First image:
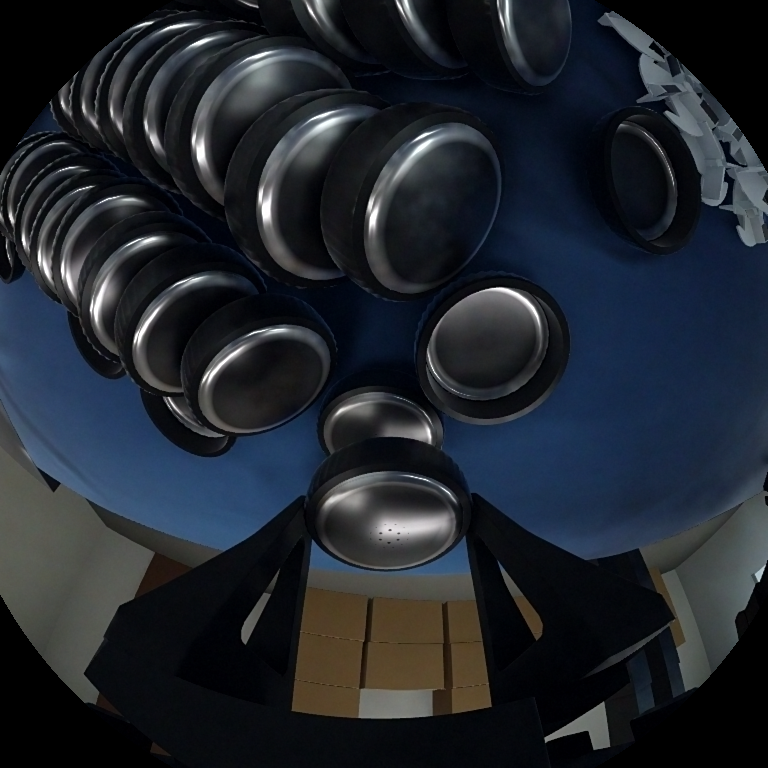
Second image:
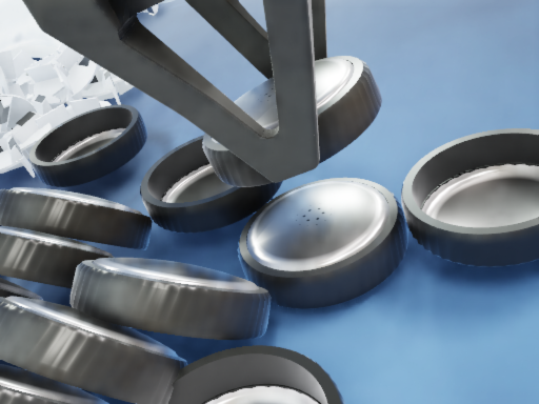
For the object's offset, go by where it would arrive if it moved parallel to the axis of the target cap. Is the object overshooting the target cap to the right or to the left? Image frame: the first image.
right
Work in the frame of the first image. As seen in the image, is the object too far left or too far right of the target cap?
Too far right
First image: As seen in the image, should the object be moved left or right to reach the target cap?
Left
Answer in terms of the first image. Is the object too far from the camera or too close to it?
Too far from the camera, by 2.1 mm.
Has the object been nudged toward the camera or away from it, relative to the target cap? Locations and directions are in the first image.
Away from it
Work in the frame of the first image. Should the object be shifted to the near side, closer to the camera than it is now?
Yes
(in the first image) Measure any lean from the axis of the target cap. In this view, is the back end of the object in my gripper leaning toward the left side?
No
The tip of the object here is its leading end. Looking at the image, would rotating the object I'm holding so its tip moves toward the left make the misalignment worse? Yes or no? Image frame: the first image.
Yes
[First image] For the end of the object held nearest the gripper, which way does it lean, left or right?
right
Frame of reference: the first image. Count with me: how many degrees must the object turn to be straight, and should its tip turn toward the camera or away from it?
10 degrees, toward the camera.
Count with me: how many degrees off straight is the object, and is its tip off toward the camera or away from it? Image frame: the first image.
10 degrees, away from the camera.
